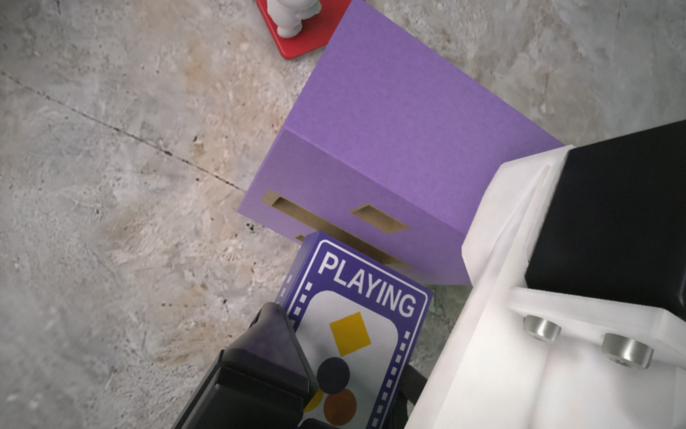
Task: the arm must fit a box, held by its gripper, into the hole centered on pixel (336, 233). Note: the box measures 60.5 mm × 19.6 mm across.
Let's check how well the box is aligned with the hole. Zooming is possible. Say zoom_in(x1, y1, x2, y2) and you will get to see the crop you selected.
zoom_in(170, 89, 510, 429)
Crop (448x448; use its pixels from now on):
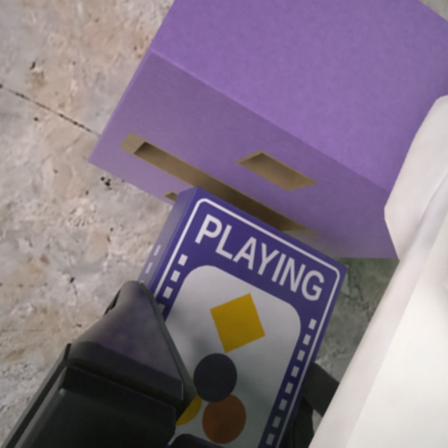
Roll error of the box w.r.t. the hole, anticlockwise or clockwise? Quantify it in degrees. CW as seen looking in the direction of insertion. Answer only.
clockwise, 1°
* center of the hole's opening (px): (218, 190)
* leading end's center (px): (263, 228)
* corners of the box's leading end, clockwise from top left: (179, 191), (196, 184), (349, 267), (319, 265)
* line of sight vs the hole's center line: 76°
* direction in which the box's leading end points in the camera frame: [0.40, -0.87, 0.30]
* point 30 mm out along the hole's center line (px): (182, 270)
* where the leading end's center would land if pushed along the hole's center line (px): (270, 212)
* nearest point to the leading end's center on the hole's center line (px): (211, 206)
